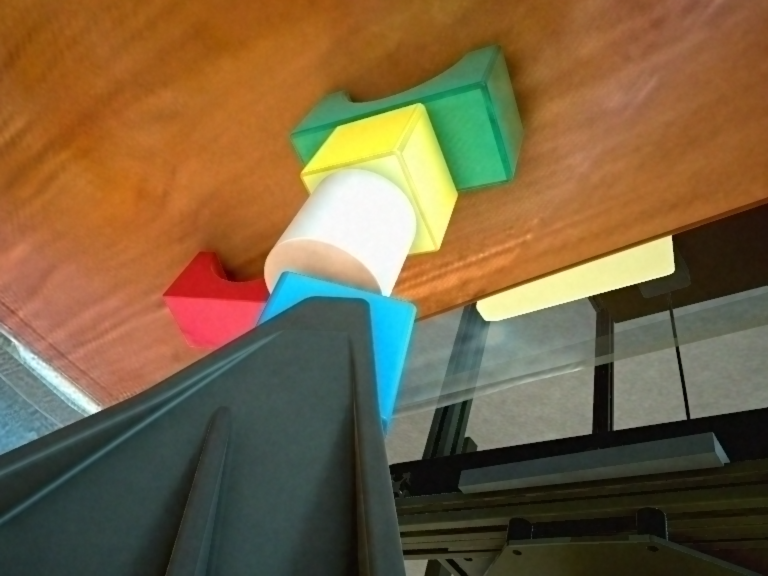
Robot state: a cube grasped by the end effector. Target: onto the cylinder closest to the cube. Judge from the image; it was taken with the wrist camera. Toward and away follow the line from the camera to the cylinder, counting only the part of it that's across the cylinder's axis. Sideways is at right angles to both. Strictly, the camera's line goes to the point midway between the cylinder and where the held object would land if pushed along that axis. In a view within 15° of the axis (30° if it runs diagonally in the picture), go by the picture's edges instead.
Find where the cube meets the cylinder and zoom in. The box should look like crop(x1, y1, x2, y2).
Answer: crop(280, 140, 570, 430)
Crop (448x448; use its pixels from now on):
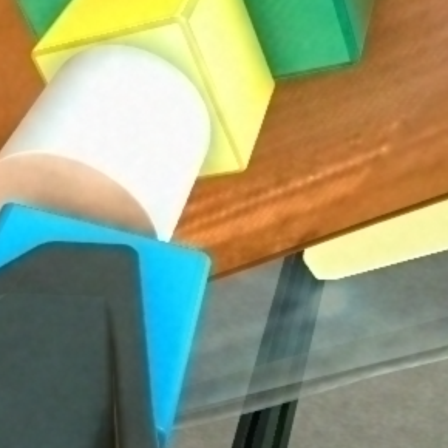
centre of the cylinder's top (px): [65, 232]
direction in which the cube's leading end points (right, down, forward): [0.20, -0.66, 0.72]
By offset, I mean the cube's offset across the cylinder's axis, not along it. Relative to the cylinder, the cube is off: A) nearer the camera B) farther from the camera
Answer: B
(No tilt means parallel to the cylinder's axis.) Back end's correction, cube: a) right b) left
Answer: b
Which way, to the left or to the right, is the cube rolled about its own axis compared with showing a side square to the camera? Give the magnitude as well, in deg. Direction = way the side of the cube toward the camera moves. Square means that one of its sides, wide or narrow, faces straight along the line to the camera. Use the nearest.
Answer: 7.0° left
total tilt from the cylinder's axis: 5.0°
